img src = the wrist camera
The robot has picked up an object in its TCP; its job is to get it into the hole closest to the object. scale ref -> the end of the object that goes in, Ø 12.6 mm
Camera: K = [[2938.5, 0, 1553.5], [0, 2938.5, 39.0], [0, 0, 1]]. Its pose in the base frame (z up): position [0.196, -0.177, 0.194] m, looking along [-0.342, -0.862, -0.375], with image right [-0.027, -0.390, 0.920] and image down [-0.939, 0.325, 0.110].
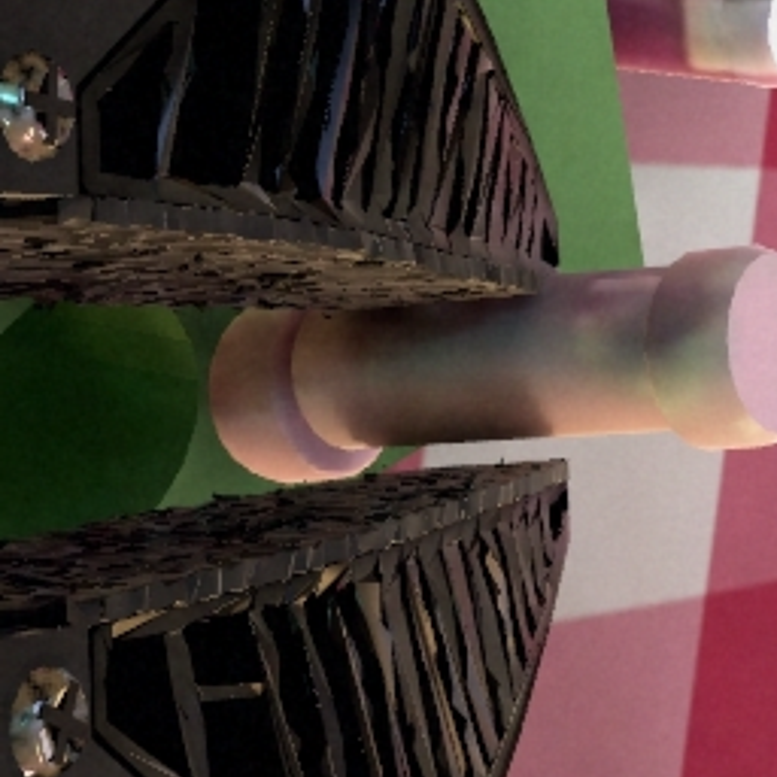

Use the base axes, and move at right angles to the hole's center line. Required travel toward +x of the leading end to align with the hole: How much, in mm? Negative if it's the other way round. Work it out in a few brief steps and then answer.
Move toward the bottom of the picture ≈ 4.3 mm, along [-0.82, 0.57, 0.00]
Move further from the camera ≈ -10.5 mm, along [-0.57, -0.82, 0.00]
x: 4.3 × -0.82 + -10.5 × -0.57 = 2.5 mm
Answer: 2.5
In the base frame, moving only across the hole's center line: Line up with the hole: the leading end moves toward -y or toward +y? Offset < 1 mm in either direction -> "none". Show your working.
Move toward the bottom of the picture ≈ 4.3 mm, along [-0.82, 0.57, 0.00]
Move further from the camera ≈ -10.5 mm, along [-0.57, -0.82, 0.00]
y: 4.3 × 0.57 + -10.5 × -0.82 = 11.1 mm
Answer: +y
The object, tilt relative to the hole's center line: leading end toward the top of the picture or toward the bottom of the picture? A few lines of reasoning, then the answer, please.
Leading end at (270, 389)
30 mm back along its center line: (653, 358)
If it were straight, that would be at (631, 463)
The difference has a component of 107.6 px toward the top of the picture
At about 16.13 px/mm, that's 107.6 / 16.13 = 6.7 mm
Its back end leans asin(6.7 / 30) = 13° that way, so its leading end points toward the bottom of the picture
Answer: Down
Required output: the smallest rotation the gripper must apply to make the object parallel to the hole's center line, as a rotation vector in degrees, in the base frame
[-8, -10, 0]
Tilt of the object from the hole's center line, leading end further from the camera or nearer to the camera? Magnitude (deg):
1 degree nearer
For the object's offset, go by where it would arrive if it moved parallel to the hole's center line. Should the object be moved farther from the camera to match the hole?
No
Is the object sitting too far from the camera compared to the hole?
Yes
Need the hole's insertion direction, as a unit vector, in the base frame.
[0.00, 0.00, -1.00]
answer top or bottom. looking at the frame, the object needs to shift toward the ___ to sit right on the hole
bottom
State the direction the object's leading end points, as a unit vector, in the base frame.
[-0.18, 0.14, -0.97]
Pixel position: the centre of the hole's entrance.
(85, 419)
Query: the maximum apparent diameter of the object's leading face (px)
190
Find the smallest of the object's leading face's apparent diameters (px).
135
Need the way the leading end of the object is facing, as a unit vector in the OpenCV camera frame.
[-0.95, 0.10, 0.31]
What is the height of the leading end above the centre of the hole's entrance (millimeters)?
3.8
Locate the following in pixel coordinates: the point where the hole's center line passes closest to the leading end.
(129, 428)
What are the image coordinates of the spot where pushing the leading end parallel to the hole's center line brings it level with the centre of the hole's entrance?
(227, 380)
